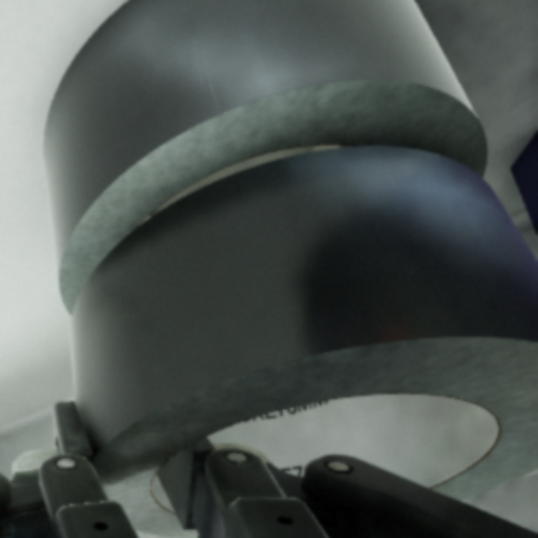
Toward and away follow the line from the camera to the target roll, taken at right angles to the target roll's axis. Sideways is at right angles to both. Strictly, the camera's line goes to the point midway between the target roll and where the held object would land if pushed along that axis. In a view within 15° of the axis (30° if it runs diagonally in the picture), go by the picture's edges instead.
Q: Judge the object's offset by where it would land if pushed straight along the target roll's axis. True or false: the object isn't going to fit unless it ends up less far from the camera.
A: True
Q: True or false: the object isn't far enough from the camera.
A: False
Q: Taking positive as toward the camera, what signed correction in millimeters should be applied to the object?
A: +13.4 mm
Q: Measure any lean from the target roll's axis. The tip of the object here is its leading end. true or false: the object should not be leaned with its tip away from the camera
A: true
